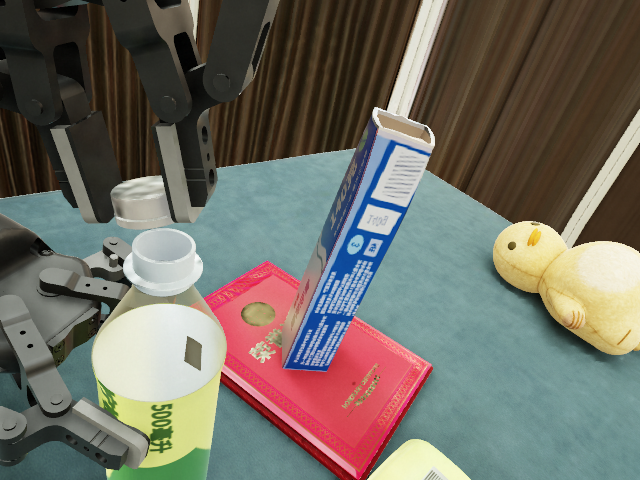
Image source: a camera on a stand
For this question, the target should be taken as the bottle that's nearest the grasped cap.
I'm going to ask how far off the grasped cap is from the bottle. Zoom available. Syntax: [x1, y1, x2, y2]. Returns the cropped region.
[70, 140, 240, 310]
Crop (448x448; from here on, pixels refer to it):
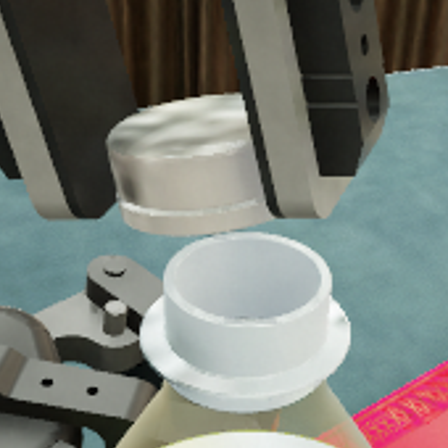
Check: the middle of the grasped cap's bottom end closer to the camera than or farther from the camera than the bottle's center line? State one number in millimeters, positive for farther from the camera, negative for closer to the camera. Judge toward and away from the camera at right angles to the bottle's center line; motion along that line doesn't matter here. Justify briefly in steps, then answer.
Bottom at (221, 198), bottle at (249, 275)
Gap along the axis ≈ 12.6 mm
Pushed straight on, it lands at (220, 265)
Its miss has a component of 9.4 px farther from the camera
Scale that way ≈ 3.82 px/mm
Offset = 9.4 / 3.82 = 2.5 mm
Answer: 2.5
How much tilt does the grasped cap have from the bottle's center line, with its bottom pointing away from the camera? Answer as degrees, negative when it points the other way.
-12
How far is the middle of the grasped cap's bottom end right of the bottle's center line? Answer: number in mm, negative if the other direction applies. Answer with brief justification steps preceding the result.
Bottom at (221, 198), bottle at (249, 275)
Gap along the axis ≈ 12.6 mm
Pushed straight on, it lands at (220, 265)
Its miss has a component of 29.3 px left
Scale that way ≈ 6.79 px/mm
Offset = 29.3 / 6.79 = 4.3 mm
Answer: -4.3
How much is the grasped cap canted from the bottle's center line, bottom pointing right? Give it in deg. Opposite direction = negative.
12
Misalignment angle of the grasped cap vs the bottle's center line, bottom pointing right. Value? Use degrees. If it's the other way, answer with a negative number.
12
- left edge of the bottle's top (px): (162, 273)
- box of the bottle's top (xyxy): [163, 230, 330, 325]
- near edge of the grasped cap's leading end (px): (214, 234)
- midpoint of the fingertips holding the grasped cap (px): (198, 151)
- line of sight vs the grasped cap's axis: 70°
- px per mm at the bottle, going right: 6.8
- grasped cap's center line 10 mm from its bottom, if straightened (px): (222, 140)
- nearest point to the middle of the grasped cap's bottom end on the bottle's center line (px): (251, 208)
